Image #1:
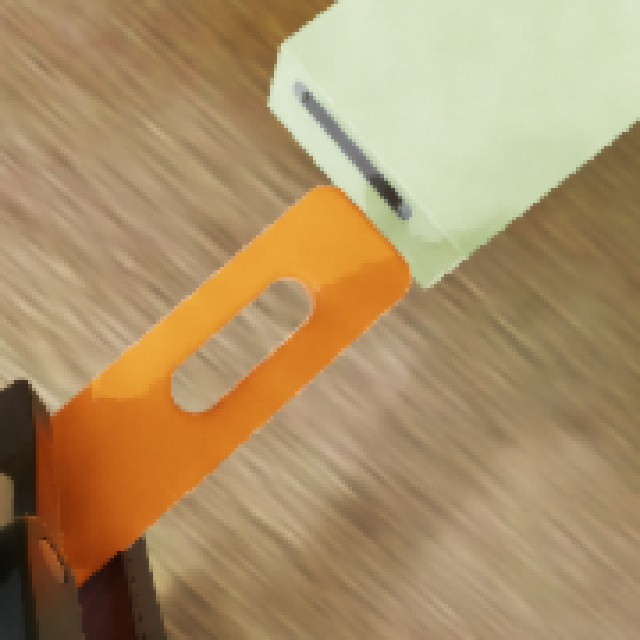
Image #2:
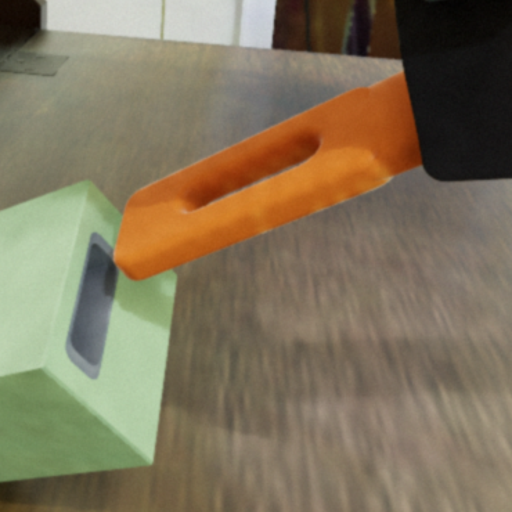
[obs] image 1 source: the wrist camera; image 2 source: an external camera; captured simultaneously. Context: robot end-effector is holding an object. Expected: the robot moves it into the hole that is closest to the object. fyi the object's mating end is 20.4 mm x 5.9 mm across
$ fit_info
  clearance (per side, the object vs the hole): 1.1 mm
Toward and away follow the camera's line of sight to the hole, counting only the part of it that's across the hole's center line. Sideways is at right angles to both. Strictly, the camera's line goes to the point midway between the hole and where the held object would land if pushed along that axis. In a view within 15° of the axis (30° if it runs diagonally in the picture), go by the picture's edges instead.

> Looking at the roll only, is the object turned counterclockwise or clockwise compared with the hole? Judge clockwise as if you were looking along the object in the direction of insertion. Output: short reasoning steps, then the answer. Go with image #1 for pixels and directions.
Across its leading end, its midline runs from (331, 180) to (415, 274)
Matched to the hole, that would run from (329, 182) to (417, 273)
So it's rolled about 6° clockwise
Final answer: Clockwise
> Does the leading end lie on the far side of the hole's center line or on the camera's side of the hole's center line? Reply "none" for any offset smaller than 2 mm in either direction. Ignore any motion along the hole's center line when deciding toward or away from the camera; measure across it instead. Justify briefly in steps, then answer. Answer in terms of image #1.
Image #1: leading end at (373, 227), hole at (350, 149)
Image #2: leading end at (125, 239), hole at (94, 301)
Let g be the gap along the axis, d the offset away from image #1's camera, and s the offset downward in image #1
s ≈ 11.1 mm
In image #1 it looks 4.7 mm out along the axis: 0.97 g + 0.25 d - 0.01 s = 4.7
In image #2 it looks -9.4 mm across the axis (down is positive): 0.74 d - 0.68 s = -9.4
Solving: g = 5.6 mm, d = -2.5 mm
Final answer: Camera's side
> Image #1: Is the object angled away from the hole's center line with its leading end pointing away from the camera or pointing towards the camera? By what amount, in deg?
Away, 5°
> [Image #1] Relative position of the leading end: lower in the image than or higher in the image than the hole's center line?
Lower
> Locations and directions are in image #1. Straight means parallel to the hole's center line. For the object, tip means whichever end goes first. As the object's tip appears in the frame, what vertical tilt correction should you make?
Tip tilted down
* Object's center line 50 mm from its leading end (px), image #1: (124, 451)
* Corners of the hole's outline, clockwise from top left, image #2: (93, 239), (117, 264), (96, 370), (68, 344)
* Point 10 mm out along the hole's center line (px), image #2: (141, 289)
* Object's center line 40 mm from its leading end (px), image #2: (326, 151)
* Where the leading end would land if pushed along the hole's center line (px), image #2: (100, 247)
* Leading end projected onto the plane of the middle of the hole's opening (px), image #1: (401, 204)
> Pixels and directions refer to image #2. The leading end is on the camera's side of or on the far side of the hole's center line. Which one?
Far side
